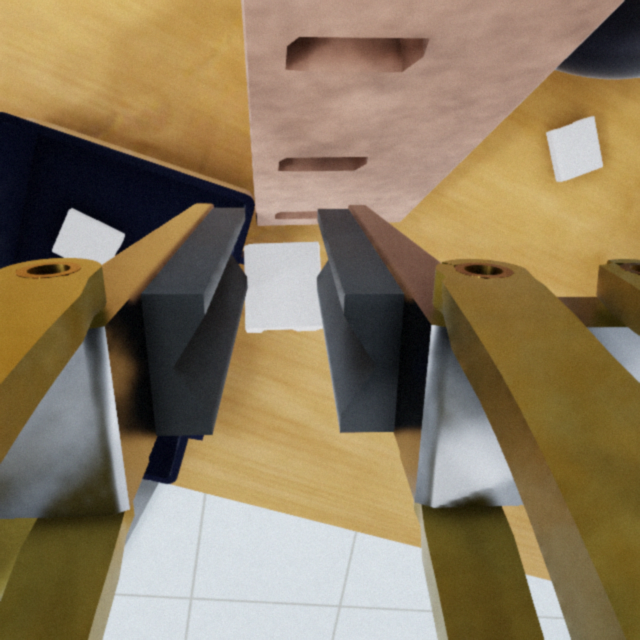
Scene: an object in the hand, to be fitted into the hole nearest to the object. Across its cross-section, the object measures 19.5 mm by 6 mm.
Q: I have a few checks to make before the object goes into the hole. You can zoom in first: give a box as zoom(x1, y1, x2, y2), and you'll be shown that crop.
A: zoom(130, 70, 490, 430)
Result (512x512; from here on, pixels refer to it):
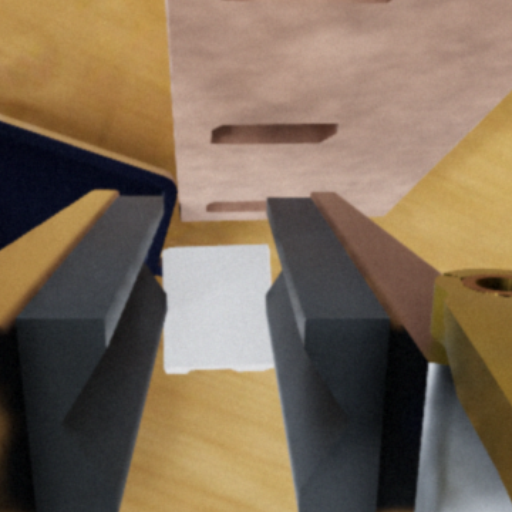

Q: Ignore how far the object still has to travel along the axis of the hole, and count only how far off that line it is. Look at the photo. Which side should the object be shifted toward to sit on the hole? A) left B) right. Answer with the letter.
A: B

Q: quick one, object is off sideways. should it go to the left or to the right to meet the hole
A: to the right

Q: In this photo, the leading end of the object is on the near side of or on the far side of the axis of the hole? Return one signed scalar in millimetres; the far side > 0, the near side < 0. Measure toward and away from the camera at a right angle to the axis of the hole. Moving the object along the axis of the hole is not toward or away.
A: -5

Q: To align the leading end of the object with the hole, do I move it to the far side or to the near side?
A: Far side

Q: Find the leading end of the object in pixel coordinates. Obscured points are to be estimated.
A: [216, 251]

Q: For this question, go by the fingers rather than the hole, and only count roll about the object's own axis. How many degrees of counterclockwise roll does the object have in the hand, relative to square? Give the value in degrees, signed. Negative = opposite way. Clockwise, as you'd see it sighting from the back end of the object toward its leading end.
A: 2

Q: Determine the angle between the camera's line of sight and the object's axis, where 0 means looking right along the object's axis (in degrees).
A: 70

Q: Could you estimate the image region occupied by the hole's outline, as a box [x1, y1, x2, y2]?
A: [211, 123, 338, 144]

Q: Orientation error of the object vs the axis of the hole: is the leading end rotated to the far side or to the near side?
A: Far side

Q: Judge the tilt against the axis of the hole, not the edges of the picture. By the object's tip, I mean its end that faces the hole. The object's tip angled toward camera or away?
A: away

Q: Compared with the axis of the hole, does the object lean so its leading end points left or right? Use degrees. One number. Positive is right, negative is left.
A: 0

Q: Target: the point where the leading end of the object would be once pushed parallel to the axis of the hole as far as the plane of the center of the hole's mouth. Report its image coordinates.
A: [210, 127]

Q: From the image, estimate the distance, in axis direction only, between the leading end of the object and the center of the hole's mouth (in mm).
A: 23

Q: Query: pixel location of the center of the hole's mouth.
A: [274, 134]
